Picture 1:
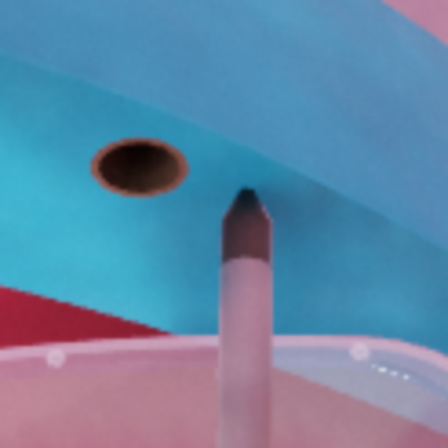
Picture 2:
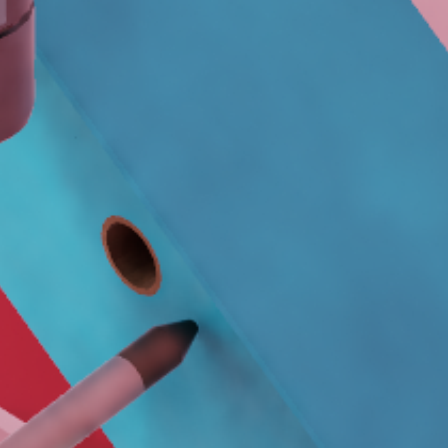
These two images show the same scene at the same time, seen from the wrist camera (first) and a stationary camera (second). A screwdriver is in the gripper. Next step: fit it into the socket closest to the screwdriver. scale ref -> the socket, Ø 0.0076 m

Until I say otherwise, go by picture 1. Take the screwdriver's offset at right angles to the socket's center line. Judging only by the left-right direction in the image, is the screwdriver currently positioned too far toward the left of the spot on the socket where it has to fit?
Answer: No

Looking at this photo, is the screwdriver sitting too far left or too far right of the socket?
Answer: It's sitting too far right.

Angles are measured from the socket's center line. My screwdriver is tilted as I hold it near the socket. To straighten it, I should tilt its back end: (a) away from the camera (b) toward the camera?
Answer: b

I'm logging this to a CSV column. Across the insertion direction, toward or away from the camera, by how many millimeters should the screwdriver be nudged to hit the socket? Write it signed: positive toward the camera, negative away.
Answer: 2.2

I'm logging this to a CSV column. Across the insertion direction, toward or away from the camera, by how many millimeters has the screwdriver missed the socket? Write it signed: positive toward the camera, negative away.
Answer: -2.2
